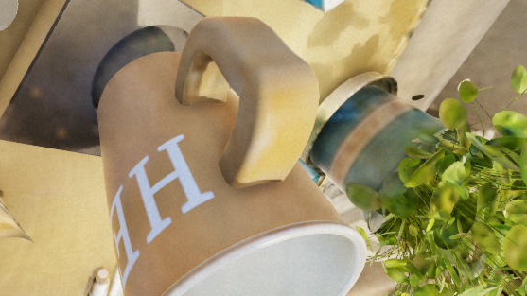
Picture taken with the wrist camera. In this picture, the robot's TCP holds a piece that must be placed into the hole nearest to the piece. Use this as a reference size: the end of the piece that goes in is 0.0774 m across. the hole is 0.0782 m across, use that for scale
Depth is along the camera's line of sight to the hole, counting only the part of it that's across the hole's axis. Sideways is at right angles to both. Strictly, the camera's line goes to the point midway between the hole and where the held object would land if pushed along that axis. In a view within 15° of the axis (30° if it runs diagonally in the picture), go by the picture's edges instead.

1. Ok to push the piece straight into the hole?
Not yet. Tilt the piece's back end 8.8° right and 7.8° away from the camera, pivoting on its leading end. Move the piece 5 mm right and 3 mm towards the camera. Then push it straight in.
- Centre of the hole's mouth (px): (149, 80)
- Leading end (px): (158, 104)
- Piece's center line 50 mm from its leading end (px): (185, 160)
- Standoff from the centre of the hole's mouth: 18 mm
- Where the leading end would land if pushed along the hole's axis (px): (145, 88)
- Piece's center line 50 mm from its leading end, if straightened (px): (202, 157)
